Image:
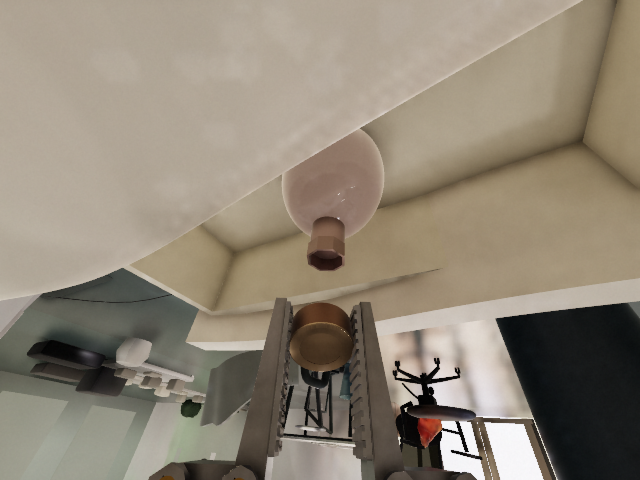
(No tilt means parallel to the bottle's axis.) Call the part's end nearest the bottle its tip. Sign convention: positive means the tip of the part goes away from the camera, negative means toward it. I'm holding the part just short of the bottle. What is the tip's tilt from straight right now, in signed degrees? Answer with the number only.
26
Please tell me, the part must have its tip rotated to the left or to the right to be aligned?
To the right.
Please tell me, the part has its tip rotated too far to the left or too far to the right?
Too far to the left.
